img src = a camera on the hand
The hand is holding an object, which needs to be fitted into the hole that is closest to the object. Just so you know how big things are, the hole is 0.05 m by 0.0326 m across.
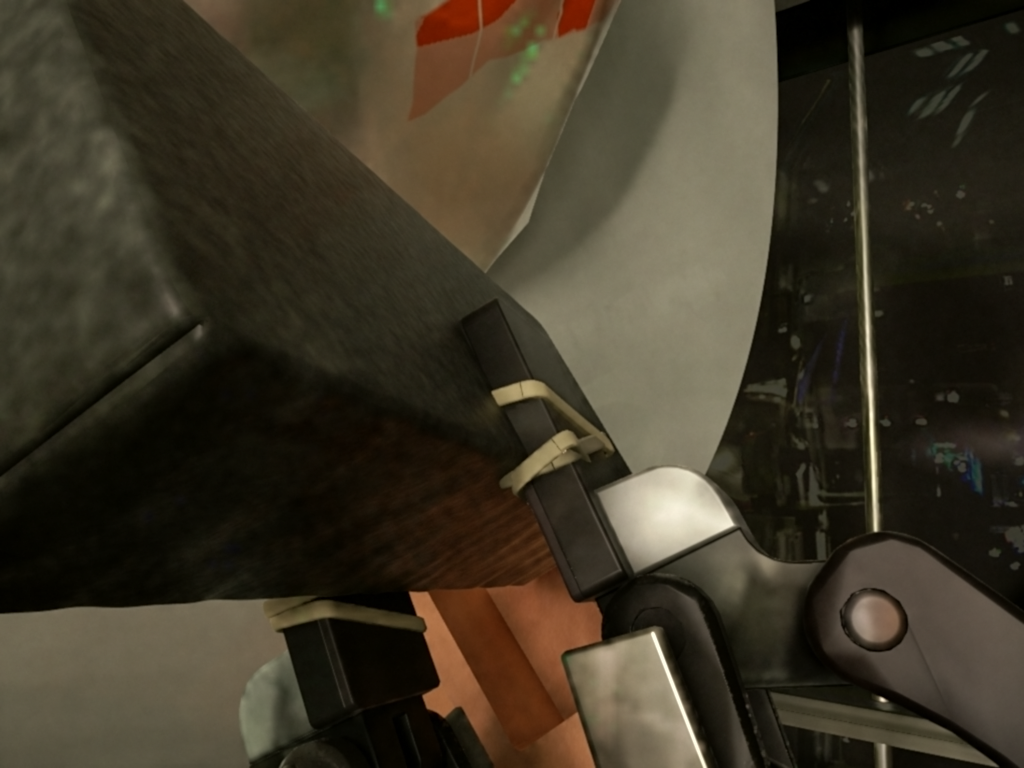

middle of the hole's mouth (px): [515, 611]
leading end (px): [535, 450]
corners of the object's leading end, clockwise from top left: [433, 404], [545, 327], [652, 503], [524, 582]
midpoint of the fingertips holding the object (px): [394, 388]
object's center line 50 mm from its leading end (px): [430, 405]
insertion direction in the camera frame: [0.35, 0.27, 0.90]
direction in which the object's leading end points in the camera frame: [0.36, 0.22, 0.91]
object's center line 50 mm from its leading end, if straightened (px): [431, 391]
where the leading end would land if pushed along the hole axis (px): [558, 463]
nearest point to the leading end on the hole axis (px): [488, 611]

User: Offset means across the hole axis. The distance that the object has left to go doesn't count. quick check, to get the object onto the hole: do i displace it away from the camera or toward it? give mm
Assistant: away from the camera, 1.2 mm

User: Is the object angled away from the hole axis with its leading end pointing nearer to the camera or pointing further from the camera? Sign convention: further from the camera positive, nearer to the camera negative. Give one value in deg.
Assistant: 0

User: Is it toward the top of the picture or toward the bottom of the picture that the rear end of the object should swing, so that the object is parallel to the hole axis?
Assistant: up

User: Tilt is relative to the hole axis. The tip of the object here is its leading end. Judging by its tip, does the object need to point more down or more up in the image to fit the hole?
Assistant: down

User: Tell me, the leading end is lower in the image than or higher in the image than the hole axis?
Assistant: higher

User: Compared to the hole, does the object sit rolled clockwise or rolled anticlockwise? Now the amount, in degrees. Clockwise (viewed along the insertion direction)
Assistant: clockwise, 6 degrees

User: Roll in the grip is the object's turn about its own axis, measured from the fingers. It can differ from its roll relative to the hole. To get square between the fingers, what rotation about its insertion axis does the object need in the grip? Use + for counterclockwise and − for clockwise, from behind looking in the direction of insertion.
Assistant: -4°

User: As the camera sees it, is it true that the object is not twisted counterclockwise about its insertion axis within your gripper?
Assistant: No
